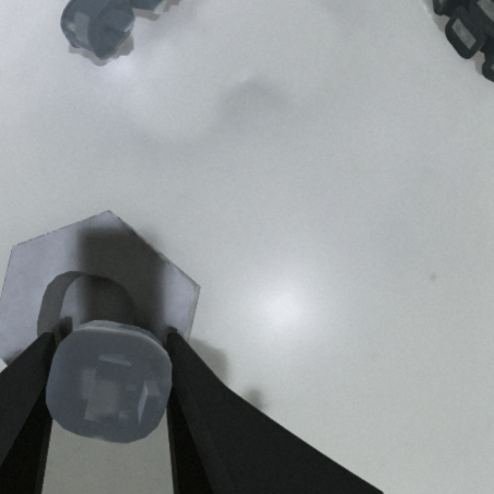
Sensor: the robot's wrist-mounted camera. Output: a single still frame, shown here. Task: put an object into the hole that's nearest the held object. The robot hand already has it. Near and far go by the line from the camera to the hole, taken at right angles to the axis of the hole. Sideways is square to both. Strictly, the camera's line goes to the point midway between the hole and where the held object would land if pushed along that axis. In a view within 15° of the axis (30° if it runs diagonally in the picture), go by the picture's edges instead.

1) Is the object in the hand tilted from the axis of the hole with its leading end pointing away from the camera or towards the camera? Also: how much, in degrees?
12° away

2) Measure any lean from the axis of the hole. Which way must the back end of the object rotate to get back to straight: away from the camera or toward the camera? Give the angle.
Away from the camera, 12°

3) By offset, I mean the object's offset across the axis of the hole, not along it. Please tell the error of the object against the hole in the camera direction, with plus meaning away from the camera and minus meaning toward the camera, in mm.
-4.9 mm

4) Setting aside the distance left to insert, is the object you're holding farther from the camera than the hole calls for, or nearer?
Nearer

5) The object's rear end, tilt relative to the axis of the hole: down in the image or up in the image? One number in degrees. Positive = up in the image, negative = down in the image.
-6

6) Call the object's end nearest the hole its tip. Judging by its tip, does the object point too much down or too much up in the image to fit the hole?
up
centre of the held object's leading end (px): [111, 371]
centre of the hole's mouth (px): [83, 321]
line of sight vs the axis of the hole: 20°
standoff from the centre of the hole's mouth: 8.3 mm
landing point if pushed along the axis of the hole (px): [118, 366]
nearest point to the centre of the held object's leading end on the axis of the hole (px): [74, 323]
